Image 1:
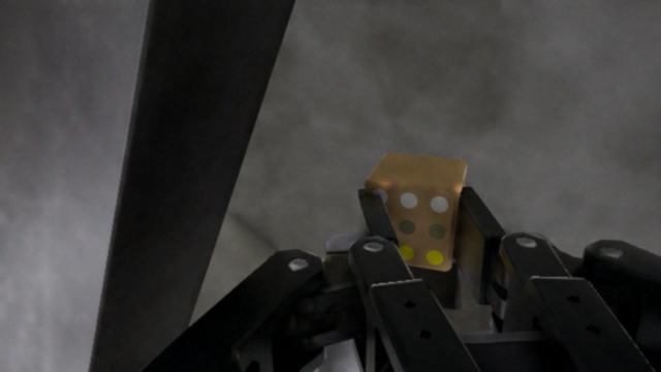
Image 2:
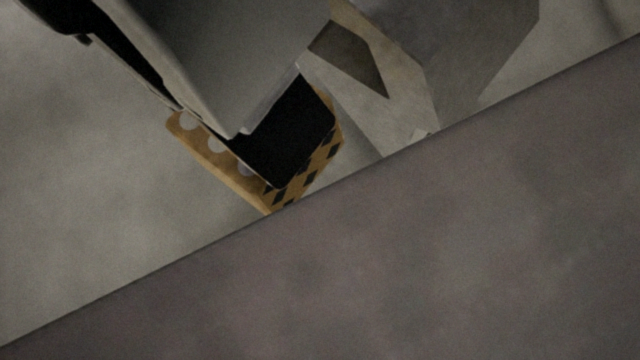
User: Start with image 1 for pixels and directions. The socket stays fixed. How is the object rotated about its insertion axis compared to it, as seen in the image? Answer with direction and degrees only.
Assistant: clockwise 8 degrees
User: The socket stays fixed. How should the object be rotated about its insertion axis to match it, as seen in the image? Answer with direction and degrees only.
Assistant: counterclockwise 8 degrees
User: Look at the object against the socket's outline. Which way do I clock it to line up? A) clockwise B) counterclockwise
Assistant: B
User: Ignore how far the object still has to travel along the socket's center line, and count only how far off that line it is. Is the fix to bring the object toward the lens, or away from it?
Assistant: Away from the lens, 2 mm.
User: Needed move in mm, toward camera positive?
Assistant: -2 mm
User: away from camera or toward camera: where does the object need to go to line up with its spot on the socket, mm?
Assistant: away from camera, 2 mm
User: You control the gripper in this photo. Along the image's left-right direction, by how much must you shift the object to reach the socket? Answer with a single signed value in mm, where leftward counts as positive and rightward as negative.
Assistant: -2 mm
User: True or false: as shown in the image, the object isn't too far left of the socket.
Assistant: False
